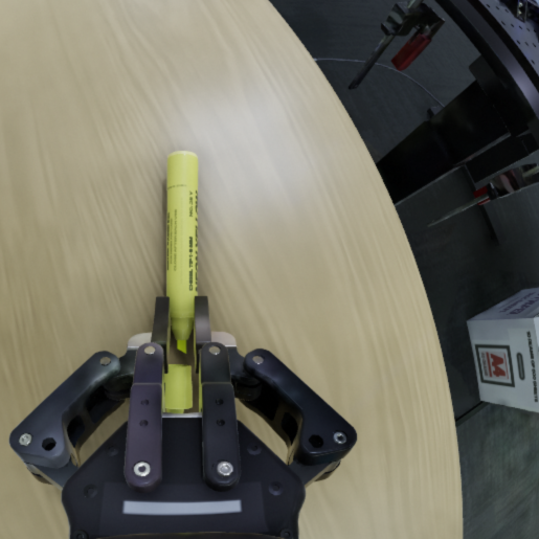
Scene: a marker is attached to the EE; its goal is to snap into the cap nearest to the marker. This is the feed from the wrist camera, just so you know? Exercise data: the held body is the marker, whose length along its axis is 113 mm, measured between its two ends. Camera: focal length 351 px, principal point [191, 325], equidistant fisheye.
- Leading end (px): [183, 353]
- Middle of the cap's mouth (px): [177, 365]
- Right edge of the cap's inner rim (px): [189, 366]
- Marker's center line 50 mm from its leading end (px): [183, 261]
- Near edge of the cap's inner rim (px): [177, 366]
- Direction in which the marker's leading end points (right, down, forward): [0.00, 1.00, 0.04]
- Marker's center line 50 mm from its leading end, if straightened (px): [188, 262]
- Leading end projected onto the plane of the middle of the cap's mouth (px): [182, 365]
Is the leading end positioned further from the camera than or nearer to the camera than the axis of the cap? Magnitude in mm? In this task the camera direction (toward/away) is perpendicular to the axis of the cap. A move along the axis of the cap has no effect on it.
Can't tell exactly from this view: somewhere between 1.0 mm nearer and 26.0 mm further. I'd look again from closer, or from another side.
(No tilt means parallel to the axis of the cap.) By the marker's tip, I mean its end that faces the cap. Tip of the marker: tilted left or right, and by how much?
Right by 3.3°
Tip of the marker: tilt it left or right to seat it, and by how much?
Left by 3.3°
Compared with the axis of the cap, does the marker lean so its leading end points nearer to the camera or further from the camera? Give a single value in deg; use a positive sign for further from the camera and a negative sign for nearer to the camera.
4.1
